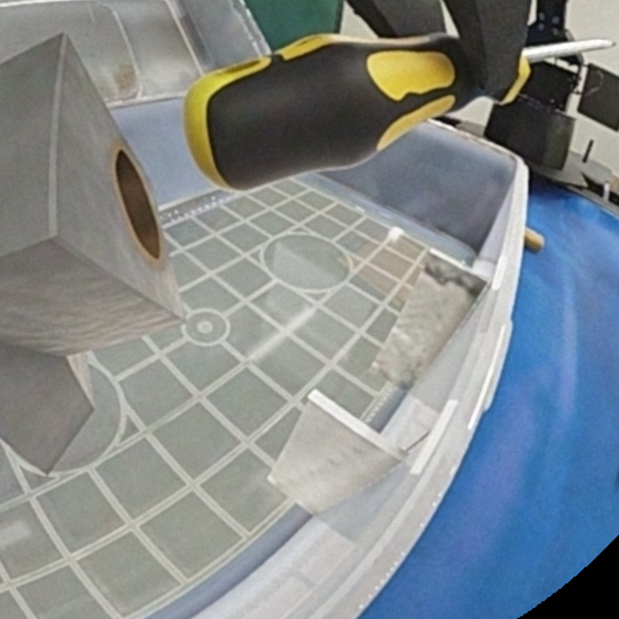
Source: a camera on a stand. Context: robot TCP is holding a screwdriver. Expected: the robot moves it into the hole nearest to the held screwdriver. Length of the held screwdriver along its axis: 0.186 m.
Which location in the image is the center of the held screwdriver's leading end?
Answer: [187, 145]
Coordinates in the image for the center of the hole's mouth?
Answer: [139, 204]
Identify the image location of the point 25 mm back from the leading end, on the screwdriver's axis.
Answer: [306, 107]
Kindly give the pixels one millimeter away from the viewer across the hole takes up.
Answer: 1.0
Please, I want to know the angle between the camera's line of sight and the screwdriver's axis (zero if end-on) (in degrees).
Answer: 87
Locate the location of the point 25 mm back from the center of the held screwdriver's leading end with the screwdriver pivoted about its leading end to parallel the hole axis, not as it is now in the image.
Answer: [305, 107]
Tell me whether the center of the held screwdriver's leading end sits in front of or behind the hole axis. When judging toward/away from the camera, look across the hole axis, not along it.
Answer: In front
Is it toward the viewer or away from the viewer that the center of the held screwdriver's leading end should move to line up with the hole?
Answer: Away
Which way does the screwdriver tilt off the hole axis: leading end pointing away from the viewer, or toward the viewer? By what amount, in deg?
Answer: 0 degrees
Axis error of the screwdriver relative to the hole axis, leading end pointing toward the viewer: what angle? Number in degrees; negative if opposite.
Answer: 0
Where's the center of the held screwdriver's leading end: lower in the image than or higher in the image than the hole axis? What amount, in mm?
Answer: 8.4 mm higher
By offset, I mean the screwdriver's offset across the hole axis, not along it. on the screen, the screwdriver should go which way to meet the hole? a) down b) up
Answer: a
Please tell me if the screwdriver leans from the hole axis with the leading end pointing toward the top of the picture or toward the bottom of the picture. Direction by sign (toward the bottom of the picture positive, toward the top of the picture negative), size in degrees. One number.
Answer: 0
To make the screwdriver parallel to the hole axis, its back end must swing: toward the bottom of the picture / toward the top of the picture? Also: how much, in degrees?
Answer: 0 degrees
